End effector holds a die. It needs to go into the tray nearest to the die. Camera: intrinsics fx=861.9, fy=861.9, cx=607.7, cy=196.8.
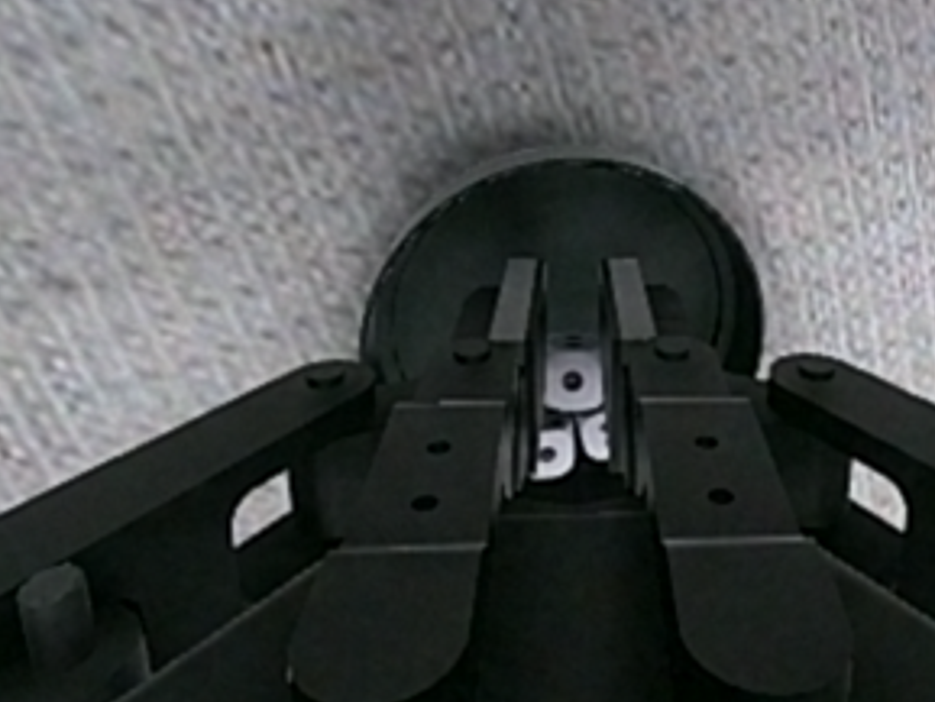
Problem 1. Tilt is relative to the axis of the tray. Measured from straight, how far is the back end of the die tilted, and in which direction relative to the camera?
12°, toward the camera

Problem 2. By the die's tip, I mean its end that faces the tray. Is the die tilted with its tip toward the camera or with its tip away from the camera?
It's tilted 12° with its tip away from the camera.

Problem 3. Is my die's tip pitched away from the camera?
Yes.

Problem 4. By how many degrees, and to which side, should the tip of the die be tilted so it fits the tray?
6° to the left

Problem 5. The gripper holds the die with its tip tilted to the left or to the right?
The tip is tilted to the right.
